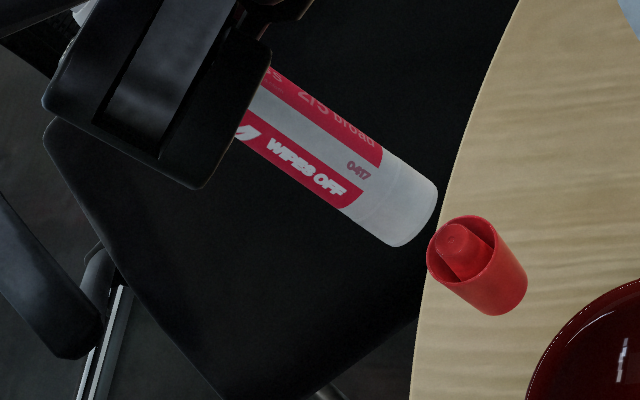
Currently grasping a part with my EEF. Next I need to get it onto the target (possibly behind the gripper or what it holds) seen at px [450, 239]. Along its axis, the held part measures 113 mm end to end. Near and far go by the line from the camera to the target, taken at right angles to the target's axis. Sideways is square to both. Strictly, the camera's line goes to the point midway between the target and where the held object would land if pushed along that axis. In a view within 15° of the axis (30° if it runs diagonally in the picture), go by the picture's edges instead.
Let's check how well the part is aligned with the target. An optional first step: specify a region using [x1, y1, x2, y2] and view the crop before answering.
[300, 90, 500, 290]
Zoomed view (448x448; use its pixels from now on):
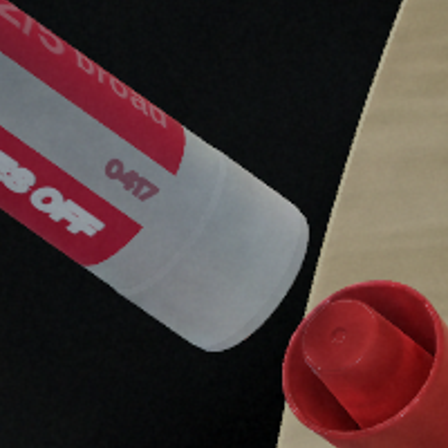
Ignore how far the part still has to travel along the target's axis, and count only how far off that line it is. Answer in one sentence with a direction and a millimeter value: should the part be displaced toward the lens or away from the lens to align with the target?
It should be displaced 8.3 mm toward the lens.
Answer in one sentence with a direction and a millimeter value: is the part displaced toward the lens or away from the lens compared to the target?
It is displaced 8.3 mm away from the lens.
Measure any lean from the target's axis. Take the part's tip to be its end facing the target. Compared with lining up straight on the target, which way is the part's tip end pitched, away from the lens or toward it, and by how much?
Toward the lens, 25°
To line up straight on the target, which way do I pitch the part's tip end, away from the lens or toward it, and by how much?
Away from the lens, 25°
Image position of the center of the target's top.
(337, 335)
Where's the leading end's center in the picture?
(253, 281)
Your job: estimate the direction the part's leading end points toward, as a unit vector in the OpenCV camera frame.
[0.77, 0.53, 0.36]
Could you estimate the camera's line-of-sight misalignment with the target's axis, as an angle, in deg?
39°
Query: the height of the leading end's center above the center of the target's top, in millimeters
6.2 mm
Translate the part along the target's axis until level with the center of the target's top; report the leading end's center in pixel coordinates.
(280, 307)
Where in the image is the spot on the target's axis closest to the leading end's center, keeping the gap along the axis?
(310, 309)
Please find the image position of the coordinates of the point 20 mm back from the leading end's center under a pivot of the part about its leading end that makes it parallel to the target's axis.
(159, 194)
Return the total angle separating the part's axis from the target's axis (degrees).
26°
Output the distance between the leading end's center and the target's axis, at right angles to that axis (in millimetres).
8.6 mm
